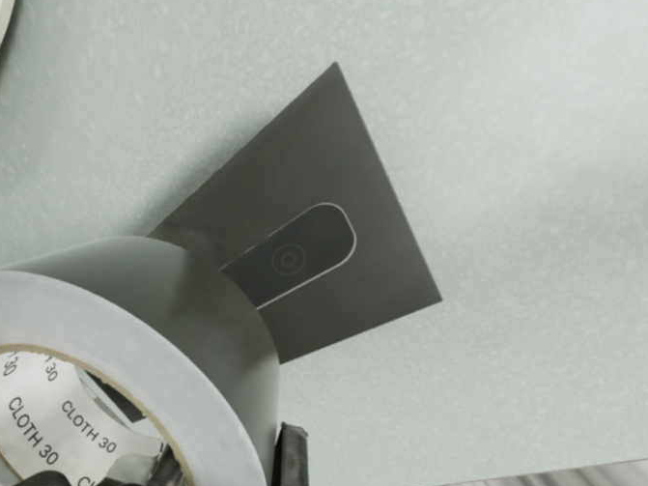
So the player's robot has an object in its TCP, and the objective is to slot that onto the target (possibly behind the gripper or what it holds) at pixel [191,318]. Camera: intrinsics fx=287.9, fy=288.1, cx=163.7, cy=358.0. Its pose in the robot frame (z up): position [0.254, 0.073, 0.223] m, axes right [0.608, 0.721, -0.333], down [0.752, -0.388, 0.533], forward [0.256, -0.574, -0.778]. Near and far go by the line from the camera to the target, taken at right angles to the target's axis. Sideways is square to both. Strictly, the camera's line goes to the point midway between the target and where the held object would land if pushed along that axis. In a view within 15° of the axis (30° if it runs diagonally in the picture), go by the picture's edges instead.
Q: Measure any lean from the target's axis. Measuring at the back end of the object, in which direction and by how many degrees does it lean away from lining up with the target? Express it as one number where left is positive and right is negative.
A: +4°

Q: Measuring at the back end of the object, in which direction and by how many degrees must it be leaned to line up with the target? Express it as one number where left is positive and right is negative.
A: -4°

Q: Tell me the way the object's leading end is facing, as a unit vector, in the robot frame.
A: [0.07, 0.01, -1.00]

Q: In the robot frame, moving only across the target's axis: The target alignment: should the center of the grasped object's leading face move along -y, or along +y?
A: +y

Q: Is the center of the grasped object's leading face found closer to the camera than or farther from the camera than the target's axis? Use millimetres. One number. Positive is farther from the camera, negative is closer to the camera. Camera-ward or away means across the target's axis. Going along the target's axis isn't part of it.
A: 7.4

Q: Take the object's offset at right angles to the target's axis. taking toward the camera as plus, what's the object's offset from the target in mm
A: -7.4 mm

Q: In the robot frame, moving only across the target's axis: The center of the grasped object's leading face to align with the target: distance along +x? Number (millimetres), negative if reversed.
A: 2.2

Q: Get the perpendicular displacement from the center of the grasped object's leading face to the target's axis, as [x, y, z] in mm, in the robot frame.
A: [2.2, 9.0, 0.0]

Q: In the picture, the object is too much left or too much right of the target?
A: Too much left

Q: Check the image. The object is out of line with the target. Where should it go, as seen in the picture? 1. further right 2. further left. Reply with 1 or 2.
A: 1
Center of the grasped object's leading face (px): (142, 374)
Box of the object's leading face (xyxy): [38, 236, 280, 468]
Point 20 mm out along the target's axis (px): (181, 334)
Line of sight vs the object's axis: 43°
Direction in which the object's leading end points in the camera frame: [0.38, -0.49, 0.79]
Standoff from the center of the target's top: 53.2 mm
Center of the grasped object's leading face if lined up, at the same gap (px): (159, 370)
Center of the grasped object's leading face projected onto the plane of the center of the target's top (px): (177, 322)
